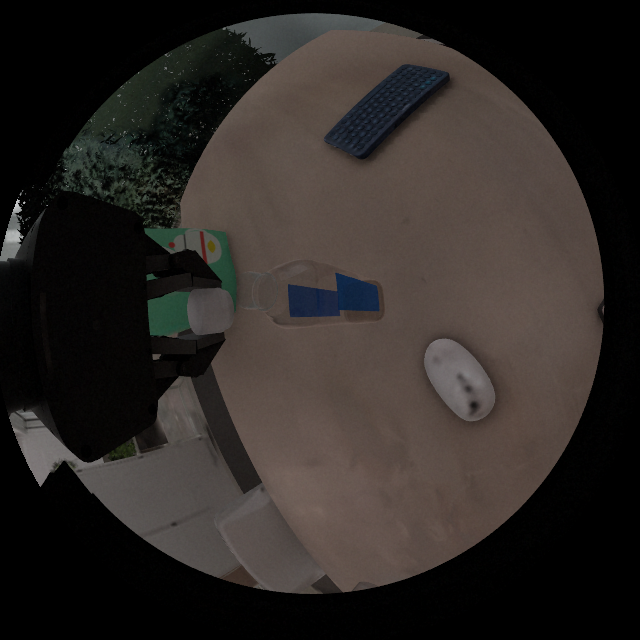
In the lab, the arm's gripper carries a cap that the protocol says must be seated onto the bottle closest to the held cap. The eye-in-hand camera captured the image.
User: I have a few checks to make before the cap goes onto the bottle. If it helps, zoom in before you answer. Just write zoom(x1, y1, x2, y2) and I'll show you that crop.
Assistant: zoom(190, 250, 310, 370)
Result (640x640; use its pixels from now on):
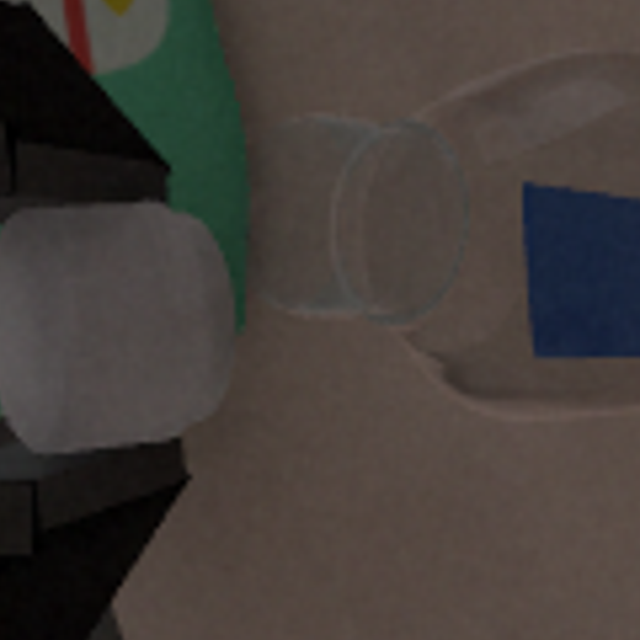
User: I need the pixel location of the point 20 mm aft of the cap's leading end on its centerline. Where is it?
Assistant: (53, 329)
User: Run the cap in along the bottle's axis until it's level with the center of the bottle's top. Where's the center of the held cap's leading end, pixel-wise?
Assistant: (227, 317)
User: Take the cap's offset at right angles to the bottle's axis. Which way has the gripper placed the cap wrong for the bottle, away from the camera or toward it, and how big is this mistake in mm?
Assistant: Away from the camera, 17.1 mm.
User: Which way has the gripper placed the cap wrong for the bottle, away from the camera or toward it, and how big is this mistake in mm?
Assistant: Away from the camera, 17.1 mm.
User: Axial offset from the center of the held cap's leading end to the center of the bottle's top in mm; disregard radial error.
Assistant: 7.3 mm
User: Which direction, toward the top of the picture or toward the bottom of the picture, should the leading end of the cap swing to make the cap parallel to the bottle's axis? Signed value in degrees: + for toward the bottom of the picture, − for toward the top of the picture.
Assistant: 5
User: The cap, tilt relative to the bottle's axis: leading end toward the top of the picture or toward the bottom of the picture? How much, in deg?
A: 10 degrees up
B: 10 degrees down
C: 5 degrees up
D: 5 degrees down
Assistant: C
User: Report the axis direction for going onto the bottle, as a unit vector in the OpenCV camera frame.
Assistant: [0.57, -0.02, 0.82]
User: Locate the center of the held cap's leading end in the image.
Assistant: (183, 317)
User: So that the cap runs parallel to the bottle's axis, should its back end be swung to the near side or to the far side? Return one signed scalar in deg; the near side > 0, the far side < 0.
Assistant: 2
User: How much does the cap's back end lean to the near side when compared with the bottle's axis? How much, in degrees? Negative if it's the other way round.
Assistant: -2
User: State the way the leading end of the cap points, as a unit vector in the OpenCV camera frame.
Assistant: [0.60, -0.10, 0.79]
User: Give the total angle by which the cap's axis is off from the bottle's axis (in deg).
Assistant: 5 degrees
